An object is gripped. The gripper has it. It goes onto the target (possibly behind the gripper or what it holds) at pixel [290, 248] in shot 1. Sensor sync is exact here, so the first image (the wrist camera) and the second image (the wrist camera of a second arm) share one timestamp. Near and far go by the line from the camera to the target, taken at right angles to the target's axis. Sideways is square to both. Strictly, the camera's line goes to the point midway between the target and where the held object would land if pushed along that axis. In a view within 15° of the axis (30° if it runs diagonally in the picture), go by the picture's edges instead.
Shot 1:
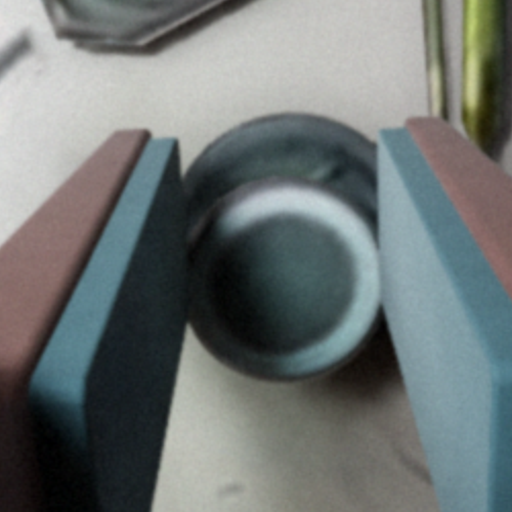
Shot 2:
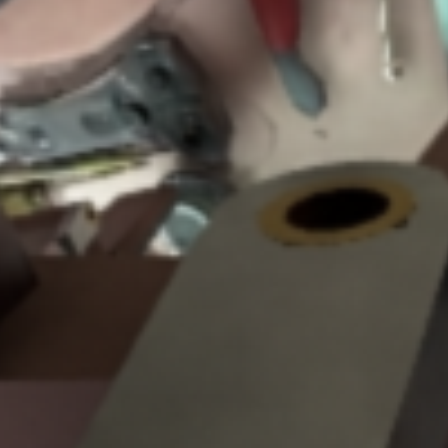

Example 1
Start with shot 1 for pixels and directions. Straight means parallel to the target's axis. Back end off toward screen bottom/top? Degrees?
Toward screen top, 6°

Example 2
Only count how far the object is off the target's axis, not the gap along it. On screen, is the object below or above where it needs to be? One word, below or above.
below

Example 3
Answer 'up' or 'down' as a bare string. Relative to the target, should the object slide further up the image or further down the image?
up
